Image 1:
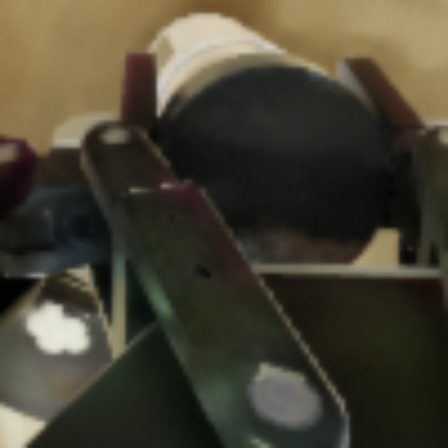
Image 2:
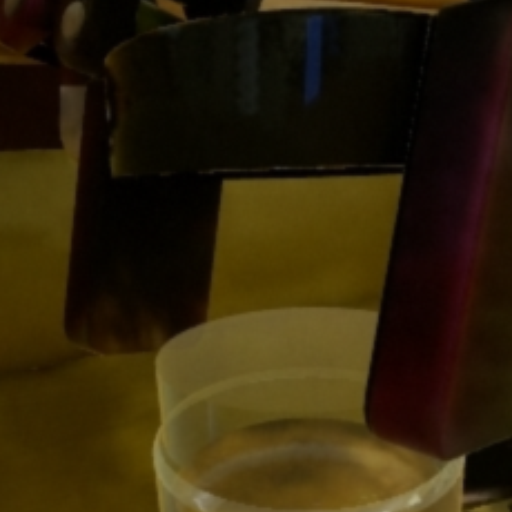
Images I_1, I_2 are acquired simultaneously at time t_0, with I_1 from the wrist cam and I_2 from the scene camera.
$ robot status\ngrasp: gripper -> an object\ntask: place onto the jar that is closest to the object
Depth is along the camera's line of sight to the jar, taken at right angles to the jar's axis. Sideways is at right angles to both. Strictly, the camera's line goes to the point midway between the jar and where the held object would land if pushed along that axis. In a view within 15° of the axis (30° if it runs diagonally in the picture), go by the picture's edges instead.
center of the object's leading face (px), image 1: x=259, y=160
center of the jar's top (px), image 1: x=244, y=134
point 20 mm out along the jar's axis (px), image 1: x=258, y=158
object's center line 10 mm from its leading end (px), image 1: x=270, y=179
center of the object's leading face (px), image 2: x=300, y=174
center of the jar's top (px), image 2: x=303, y=345
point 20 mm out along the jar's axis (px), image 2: x=299, y=193
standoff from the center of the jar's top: 22 mm
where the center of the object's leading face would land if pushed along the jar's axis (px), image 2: x=304, y=346
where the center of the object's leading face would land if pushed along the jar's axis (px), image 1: x=242, y=133
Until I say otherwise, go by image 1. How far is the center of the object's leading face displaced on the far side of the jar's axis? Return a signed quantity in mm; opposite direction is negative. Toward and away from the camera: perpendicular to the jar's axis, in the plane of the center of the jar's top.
0
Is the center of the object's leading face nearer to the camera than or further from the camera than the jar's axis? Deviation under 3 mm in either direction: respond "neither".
neither
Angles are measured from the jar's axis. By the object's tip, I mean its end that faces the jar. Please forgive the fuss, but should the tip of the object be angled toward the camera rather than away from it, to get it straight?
No
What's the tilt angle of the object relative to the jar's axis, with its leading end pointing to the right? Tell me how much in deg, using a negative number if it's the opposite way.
0
